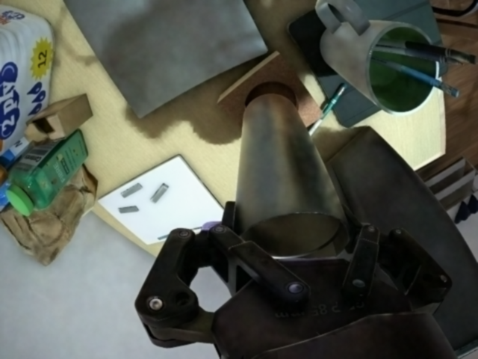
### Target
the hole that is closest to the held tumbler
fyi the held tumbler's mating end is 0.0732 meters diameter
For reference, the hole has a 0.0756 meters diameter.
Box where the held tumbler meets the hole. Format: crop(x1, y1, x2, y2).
crop(170, 50, 410, 290)
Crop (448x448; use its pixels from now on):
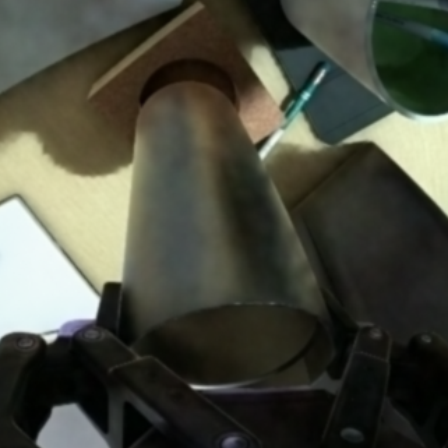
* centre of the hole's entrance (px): [190, 106]
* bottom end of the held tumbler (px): [187, 128]
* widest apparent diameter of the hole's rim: 101 px
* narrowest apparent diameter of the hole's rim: 93 px
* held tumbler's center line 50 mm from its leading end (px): [194, 164]
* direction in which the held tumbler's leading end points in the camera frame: [0.04, -0.66, 0.75]
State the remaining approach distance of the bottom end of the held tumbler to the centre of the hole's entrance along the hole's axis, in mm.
Unclear from this far: about 8 to 40 mm. A closer look would help.
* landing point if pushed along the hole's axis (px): [185, 116]
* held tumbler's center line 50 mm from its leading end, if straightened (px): [194, 162]
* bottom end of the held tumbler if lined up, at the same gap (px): [192, 117]
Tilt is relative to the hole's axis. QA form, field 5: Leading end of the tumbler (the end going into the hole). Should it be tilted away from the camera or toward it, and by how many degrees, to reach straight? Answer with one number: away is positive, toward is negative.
1.5°
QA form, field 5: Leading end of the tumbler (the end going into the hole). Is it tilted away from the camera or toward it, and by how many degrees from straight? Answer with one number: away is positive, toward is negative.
-1.5°
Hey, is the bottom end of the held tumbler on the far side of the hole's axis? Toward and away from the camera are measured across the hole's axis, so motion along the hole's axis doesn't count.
yes
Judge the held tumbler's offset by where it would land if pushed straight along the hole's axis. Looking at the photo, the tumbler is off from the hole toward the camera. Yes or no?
No
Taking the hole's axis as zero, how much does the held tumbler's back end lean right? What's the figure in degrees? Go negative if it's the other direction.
+0.2
